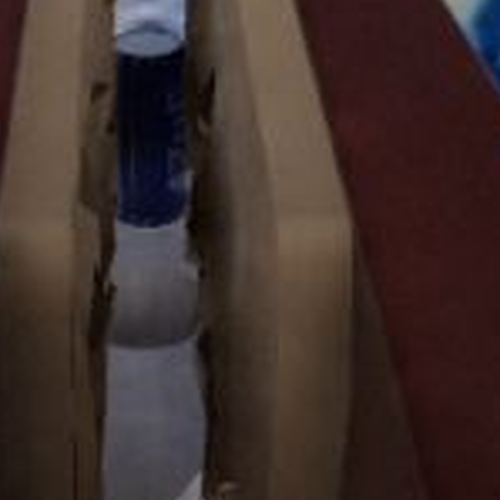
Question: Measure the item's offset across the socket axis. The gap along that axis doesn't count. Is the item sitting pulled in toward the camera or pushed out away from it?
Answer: Pulled in toward the camera, 4.3 mm.
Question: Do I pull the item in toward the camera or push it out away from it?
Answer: Push it out away from the camera, 4.3 mm.
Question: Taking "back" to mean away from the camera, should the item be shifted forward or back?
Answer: back
